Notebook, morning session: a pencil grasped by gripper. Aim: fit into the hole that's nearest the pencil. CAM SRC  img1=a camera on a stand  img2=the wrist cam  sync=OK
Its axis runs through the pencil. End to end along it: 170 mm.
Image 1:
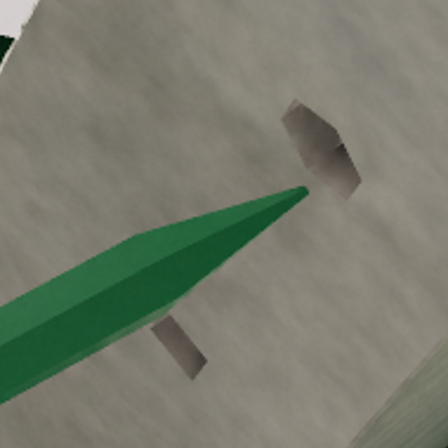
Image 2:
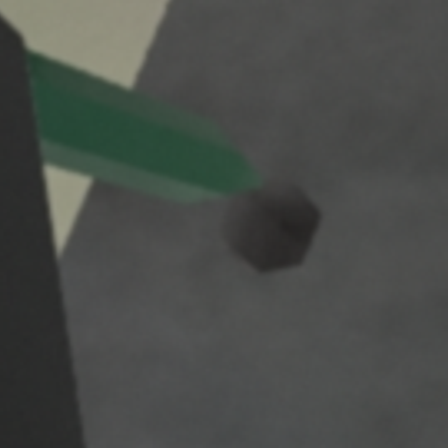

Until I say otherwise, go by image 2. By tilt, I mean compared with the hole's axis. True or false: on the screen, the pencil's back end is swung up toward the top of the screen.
False
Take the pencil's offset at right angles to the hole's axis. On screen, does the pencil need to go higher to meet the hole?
No
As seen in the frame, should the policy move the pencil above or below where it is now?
Below
